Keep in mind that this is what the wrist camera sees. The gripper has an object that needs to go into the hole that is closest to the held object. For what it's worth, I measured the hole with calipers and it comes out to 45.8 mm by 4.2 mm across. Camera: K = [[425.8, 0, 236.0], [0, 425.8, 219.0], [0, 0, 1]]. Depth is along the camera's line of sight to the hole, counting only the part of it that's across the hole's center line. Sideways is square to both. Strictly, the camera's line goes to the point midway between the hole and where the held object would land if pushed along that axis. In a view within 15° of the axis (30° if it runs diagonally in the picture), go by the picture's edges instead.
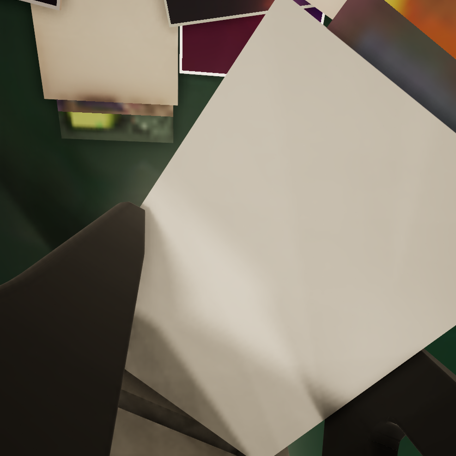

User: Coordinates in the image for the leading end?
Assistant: (165, 391)

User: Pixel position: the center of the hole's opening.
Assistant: (161, 415)

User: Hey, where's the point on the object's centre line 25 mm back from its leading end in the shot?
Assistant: (244, 312)

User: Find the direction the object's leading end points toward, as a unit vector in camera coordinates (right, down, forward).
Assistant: [-0.57, 0.68, 0.46]

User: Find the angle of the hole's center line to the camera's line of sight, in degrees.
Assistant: 46

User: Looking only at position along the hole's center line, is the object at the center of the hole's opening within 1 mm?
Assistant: No

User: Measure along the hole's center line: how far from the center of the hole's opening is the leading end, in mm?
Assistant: 10.8 mm

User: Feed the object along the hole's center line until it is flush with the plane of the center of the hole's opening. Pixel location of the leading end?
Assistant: (134, 424)

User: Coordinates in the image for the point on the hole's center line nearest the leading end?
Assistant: (191, 384)

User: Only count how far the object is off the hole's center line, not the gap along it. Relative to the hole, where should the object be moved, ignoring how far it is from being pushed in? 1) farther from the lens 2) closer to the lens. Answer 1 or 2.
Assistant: 1

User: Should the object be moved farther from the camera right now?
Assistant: Yes

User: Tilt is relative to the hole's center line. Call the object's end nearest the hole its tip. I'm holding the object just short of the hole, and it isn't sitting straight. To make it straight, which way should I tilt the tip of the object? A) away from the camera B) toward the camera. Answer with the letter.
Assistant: B

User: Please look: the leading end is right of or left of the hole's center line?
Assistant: Left

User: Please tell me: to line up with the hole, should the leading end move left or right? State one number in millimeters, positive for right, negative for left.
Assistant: +2.5

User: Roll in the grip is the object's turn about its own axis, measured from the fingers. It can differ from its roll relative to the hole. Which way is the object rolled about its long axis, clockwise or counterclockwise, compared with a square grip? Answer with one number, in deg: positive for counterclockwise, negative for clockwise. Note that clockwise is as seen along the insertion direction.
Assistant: -16

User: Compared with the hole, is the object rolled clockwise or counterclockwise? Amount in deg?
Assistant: 17 degrees clockwise

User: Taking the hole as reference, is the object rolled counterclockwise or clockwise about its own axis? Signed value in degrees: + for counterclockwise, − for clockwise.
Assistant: -17
